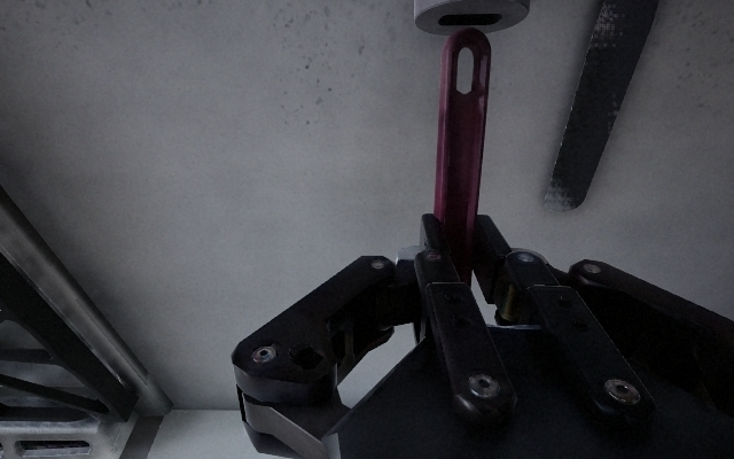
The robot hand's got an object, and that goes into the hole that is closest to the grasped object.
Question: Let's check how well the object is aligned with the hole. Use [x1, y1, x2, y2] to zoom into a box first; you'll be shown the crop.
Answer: [390, 0, 590, 200]
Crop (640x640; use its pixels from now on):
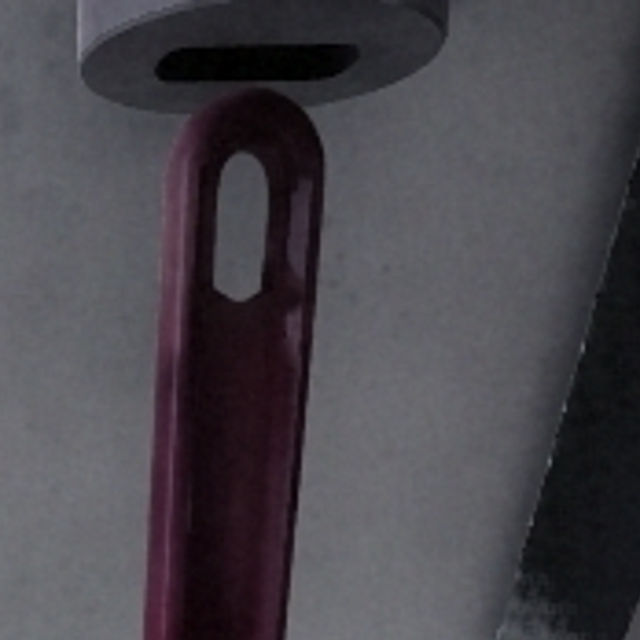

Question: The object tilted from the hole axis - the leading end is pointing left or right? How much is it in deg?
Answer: right, 1°

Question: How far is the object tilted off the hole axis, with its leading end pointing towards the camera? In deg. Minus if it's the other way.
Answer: -1

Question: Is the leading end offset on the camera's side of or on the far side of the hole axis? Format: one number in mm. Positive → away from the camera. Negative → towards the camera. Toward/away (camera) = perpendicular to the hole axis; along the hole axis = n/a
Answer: +1.6

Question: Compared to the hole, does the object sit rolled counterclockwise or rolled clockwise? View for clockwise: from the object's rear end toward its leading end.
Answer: clockwise

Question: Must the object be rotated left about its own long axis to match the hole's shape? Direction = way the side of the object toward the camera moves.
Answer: yes
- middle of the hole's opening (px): (255, 64)
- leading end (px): (249, 89)
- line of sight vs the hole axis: 73°
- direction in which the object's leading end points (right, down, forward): [0.02, -0.98, -0.19]
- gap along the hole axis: 2.3 mm
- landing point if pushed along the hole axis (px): (250, 68)
